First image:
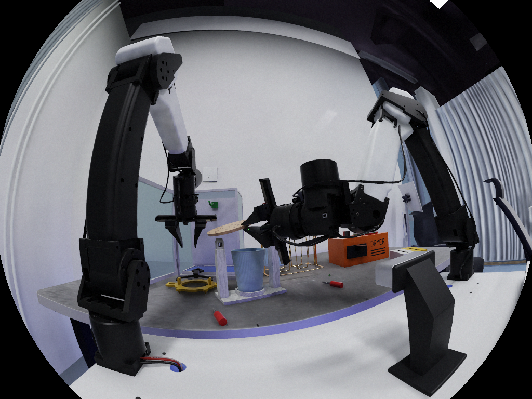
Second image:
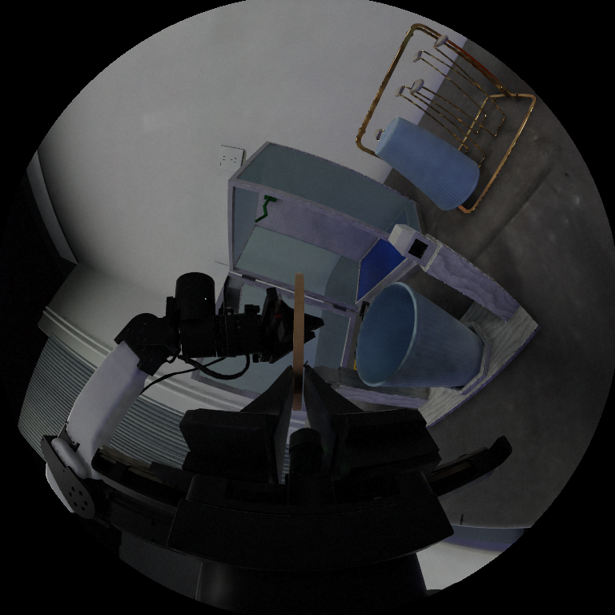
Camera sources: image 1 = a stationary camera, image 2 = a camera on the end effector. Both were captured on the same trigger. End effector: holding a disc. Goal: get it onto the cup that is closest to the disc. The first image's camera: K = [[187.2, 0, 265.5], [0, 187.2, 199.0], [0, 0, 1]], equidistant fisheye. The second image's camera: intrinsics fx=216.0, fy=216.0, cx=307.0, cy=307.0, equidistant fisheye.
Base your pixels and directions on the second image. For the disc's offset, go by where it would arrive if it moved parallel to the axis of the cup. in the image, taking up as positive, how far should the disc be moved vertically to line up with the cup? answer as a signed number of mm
+25 mm

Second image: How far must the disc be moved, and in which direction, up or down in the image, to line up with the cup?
25 mm up

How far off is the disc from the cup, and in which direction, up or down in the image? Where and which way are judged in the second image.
25 mm down

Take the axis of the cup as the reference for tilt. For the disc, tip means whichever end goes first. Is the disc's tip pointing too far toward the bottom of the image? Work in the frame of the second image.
No

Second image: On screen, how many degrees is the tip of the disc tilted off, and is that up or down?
15.8°, up

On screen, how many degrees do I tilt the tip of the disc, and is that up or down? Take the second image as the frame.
15.8°, down

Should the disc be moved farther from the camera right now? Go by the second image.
No

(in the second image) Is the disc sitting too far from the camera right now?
Yes

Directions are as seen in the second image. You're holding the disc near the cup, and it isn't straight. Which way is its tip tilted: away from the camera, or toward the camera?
toward

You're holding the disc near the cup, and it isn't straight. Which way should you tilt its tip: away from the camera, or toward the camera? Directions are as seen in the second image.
away

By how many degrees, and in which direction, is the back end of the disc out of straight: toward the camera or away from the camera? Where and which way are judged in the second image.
7.2°, away from the camera
